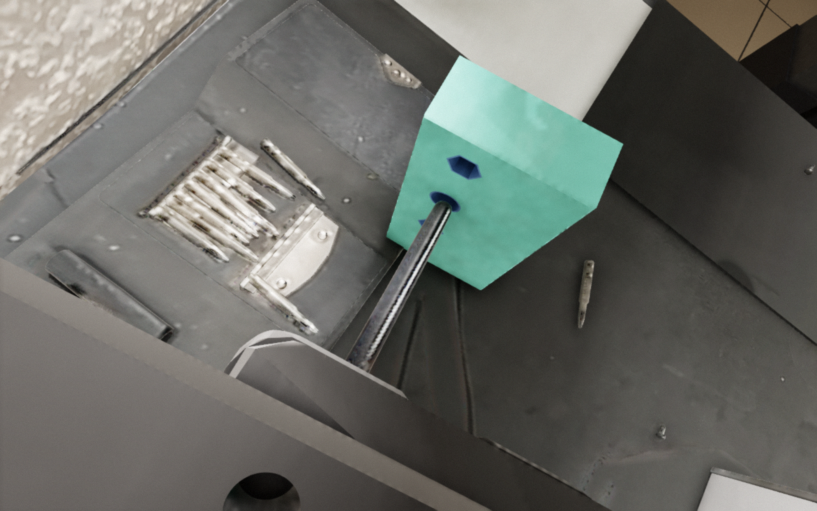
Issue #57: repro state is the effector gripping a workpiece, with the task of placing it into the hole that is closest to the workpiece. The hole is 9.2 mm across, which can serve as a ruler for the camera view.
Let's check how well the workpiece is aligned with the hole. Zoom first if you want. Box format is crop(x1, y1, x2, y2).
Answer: crop(350, 140, 500, 290)
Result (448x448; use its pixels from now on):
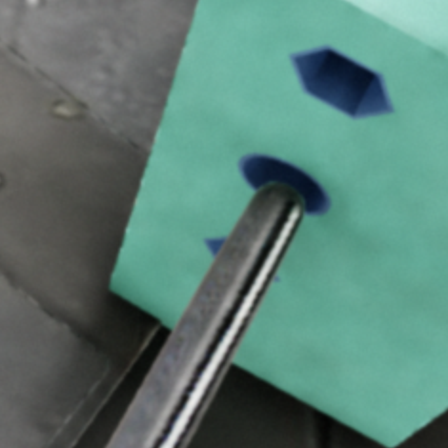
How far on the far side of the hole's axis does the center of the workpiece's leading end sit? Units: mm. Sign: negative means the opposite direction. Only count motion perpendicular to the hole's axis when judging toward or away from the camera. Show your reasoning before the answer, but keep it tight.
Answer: Leading end at (289,186), hole at (284,185)
Gap along the axis ≈ 1.8 mm
Pushed straight in, it lands at (297,171)
Its miss has a component of 18.4 px nearer to the camera
Scale that way ≈ 4.44 px/mm
Offset = 18.4 / 4.44 = 4.1 mm
Answer: -4.1
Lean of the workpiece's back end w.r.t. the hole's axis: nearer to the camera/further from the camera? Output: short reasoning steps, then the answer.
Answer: Leading end at (289,186)
20 mm back along its center line: (193,362)
If it were straight, that would be at (195,360)
The difference has a component of 4.0 px further from the camera
At about 3.24 px/mm, that's 4.0 / 3.24 = 1.2 mm
Its back end leans asin(1.2 / 20) = 3° that way, so its leading end points nearer to the camera
Answer: Further
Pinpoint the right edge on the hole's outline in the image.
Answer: (324,207)
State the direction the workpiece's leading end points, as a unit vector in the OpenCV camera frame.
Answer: [0.47, -0.85, 0.25]
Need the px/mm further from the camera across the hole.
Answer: 4.3
